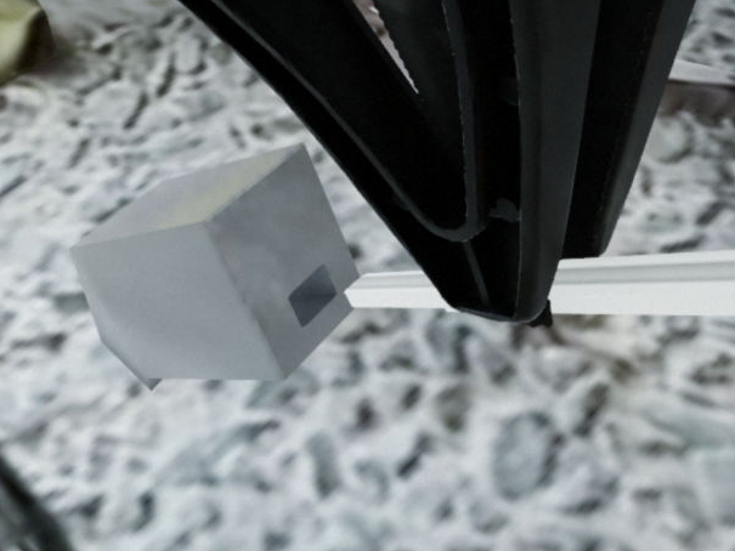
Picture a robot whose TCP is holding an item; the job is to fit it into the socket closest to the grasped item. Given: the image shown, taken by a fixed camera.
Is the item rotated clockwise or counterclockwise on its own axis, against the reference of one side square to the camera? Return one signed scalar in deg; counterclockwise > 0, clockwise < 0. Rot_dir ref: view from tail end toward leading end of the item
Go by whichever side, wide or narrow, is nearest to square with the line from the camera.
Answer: +34
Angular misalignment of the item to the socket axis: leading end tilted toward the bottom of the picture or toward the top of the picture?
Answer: Up
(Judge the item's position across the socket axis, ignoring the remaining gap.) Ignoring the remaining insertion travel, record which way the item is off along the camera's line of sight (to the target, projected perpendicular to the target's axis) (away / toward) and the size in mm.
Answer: Toward, 3 mm
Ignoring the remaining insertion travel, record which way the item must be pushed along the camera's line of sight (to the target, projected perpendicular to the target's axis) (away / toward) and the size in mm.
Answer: Away, 3 mm
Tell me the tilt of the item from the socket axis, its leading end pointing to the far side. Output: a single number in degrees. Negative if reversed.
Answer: +14
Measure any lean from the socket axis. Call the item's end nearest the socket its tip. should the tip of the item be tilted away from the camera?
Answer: no
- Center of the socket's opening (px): [313, 295]
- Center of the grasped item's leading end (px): [357, 290]
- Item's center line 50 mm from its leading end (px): [626, 284]
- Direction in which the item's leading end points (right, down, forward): [-0.50, -0.14, 0.85]
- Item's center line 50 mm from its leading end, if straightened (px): [681, 262]
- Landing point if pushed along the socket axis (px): [302, 295]
